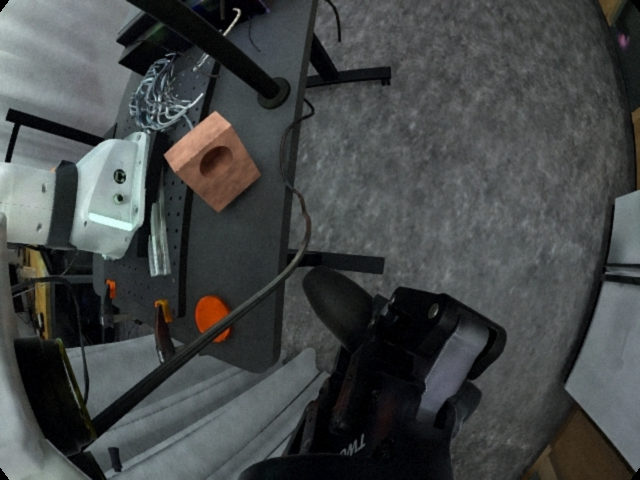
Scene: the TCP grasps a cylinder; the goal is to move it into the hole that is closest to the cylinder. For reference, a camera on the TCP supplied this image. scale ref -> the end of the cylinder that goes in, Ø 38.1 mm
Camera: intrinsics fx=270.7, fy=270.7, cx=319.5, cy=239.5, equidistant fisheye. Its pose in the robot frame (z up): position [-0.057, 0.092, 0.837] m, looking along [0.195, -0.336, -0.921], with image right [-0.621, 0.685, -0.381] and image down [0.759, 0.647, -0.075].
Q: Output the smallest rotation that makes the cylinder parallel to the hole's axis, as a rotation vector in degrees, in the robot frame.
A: [-17, 1, -7]
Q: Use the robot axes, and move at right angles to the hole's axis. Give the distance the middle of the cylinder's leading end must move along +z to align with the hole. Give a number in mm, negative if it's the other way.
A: -1
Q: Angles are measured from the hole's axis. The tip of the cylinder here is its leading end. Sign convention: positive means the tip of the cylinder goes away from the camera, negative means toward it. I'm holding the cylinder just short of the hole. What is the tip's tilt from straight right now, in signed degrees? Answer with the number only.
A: 18.3
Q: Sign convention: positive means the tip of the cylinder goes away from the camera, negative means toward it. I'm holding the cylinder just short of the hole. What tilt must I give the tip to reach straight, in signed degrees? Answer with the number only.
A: -18.3
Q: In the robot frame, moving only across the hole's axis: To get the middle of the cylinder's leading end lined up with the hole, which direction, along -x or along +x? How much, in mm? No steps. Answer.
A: -x, 3 mm
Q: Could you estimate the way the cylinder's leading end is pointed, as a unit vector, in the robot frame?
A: [0.09, -0.95, -0.29]
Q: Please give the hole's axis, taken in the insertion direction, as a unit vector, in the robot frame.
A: [-0.04, -1.00, 0.00]
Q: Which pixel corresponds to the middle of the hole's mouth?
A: [216, 162]
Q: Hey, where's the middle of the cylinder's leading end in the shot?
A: [314, 277]
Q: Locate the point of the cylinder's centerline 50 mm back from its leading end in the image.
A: [356, 319]
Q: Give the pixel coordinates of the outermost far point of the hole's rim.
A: [224, 172]
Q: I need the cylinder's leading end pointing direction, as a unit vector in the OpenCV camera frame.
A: [-0.60, -0.53, 0.60]
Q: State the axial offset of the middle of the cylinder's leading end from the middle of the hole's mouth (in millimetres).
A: 163 mm
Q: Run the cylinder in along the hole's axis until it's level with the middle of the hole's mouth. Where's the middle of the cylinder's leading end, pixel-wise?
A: [214, 164]
